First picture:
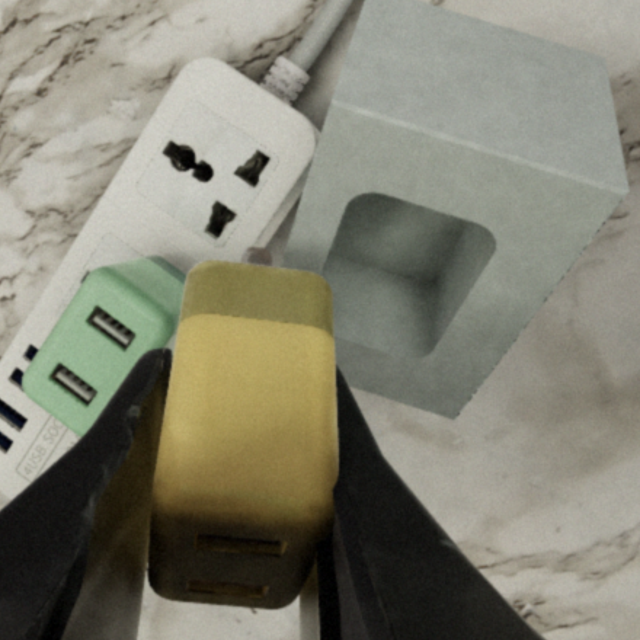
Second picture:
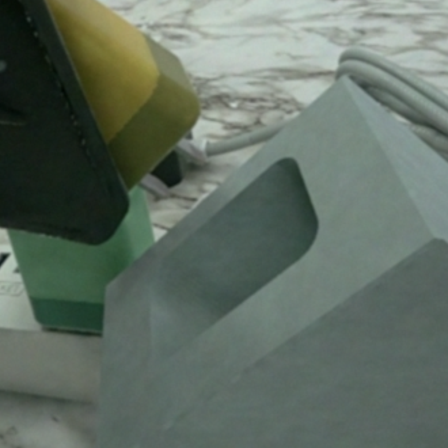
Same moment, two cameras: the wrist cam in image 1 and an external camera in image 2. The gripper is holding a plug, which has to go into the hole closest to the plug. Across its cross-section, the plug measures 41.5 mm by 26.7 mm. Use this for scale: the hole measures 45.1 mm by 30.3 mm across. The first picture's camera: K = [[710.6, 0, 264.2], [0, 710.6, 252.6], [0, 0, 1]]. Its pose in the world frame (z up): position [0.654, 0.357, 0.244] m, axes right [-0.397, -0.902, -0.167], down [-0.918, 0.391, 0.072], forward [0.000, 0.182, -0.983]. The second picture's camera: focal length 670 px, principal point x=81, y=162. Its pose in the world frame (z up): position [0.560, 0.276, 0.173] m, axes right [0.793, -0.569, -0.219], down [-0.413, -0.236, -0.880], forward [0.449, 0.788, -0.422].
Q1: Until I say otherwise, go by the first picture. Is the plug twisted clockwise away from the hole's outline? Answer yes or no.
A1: No

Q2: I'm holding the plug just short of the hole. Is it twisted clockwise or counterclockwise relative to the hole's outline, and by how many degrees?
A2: Counterclockwise, 3 degrees.

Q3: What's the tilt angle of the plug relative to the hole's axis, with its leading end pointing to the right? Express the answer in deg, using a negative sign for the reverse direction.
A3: -12

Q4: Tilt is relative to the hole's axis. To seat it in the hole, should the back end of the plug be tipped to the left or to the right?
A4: left

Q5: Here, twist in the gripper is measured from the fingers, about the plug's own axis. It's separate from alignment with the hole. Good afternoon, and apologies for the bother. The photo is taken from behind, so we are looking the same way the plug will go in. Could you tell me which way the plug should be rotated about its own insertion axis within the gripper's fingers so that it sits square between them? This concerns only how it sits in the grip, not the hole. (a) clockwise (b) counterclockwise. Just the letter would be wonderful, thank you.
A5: b

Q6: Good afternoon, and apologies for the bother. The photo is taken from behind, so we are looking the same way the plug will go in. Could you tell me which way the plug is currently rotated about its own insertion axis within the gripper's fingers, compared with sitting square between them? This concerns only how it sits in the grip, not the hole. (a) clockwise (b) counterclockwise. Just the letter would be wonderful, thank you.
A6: a
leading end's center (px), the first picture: x=253, y=269
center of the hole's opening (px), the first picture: x=392, y=284
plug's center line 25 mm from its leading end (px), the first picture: x=246, y=366
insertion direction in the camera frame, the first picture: [0.24, -0.68, 0.69]
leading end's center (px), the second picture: x=184, y=176
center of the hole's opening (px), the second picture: x=222, y=257
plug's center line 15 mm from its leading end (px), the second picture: x=138, y=149
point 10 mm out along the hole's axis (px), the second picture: x=186, y=232
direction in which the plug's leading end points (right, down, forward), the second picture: [0.78, 0.43, 0.45]
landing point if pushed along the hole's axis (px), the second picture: x=199, y=187
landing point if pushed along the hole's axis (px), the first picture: x=259, y=253

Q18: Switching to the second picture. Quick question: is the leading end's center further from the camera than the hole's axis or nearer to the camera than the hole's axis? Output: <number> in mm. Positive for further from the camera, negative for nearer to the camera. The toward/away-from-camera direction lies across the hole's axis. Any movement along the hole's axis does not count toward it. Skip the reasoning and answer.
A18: 28

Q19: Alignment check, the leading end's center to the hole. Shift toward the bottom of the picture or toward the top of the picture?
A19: down

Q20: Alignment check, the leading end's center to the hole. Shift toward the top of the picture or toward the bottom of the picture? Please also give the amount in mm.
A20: down, 10 mm
